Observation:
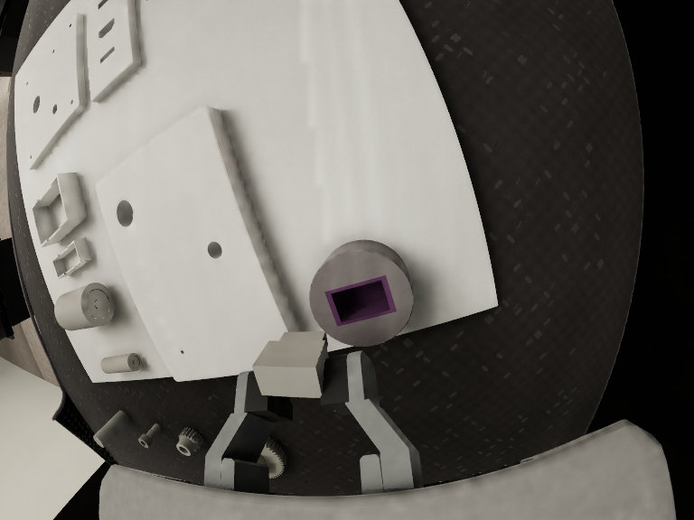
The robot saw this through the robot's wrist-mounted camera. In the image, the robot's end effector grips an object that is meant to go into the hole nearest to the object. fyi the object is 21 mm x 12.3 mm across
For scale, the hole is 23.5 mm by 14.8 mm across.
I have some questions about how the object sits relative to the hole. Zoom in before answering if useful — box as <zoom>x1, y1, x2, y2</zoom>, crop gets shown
<zoom>220, 230, 420, 430</zoom>
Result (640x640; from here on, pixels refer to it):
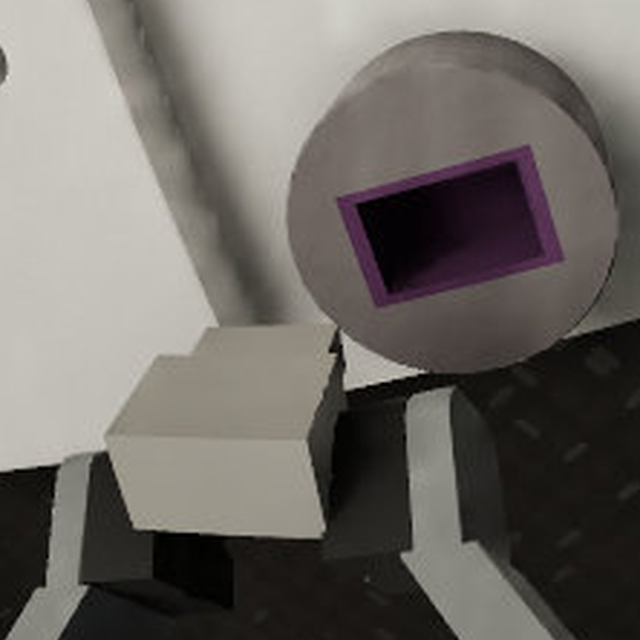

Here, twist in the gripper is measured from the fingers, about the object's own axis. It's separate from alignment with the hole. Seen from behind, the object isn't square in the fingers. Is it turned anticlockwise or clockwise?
clockwise

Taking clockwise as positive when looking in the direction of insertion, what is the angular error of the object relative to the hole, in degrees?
12°

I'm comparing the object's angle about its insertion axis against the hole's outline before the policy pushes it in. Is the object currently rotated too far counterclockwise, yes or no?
No.

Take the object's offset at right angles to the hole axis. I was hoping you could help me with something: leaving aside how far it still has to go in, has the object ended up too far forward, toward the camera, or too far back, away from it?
back

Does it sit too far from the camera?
Yes.

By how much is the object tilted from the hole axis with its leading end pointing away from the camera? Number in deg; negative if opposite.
-1

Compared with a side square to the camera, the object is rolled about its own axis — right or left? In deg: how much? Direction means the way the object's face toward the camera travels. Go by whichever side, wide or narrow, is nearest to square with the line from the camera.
Left, 31°

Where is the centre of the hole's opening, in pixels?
x=450, y=230

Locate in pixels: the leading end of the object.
x=277, y=355

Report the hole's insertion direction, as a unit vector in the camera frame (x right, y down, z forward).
[0.12, -0.25, 0.96]

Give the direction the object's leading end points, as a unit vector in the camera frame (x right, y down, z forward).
[0.13, -0.28, 0.95]

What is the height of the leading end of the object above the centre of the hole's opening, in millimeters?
26.8 mm

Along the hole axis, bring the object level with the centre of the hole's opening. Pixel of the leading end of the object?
x=322, y=263

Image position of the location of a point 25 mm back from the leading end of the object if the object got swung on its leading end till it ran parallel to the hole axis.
x=216, y=478

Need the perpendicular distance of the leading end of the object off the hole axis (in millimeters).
19.5 mm
